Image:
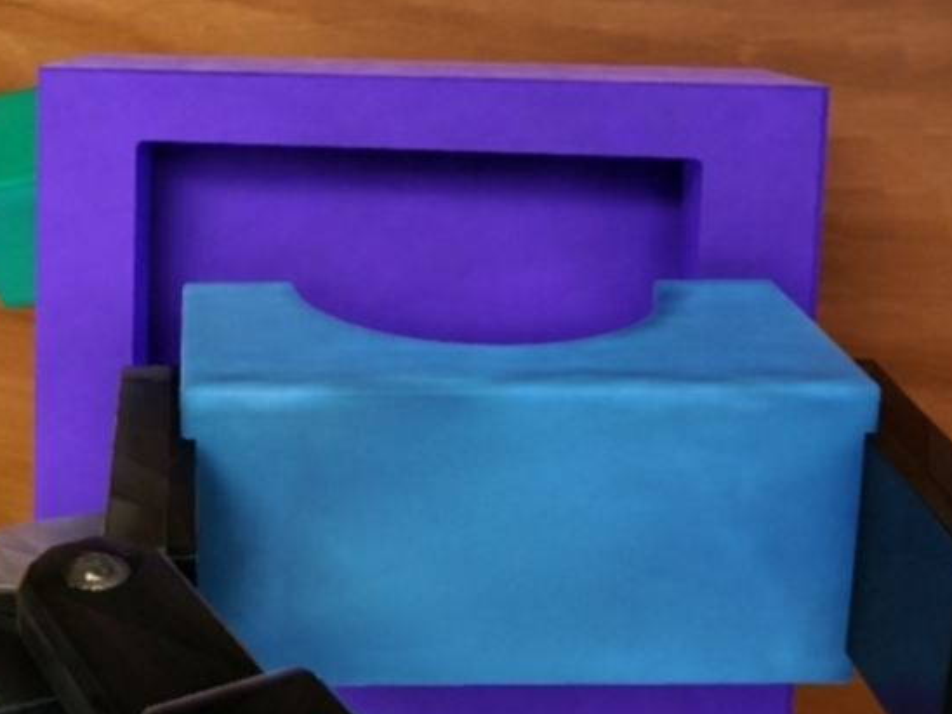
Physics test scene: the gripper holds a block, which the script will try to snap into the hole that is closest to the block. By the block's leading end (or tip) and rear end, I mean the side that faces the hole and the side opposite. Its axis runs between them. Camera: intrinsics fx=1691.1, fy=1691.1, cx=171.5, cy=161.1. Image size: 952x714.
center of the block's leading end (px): [472, 409]
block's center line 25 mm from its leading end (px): [515, 519]
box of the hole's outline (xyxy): [131, 140, 703, 433]
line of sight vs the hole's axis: 10°
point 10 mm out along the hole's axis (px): [409, 302]
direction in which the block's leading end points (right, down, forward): [0.01, -0.25, 0.97]

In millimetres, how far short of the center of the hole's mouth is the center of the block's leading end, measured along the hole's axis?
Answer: Can't tell exactly from nearly end-on: roughly 5 to 25 mm. A look from the side would settle it.
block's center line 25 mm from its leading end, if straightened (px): [484, 479]
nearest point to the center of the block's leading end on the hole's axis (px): [410, 303]
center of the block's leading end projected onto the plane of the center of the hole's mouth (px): [467, 385]

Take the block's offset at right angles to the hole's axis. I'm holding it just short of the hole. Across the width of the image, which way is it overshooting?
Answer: To the right.

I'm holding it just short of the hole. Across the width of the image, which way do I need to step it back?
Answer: To the left.

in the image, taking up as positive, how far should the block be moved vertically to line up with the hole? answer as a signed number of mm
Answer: +11.1 mm

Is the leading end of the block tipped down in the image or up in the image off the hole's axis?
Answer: up

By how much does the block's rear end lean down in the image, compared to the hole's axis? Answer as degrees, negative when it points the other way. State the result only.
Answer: 8

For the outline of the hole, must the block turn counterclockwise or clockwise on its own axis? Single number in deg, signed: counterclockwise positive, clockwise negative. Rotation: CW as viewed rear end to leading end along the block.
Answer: -1
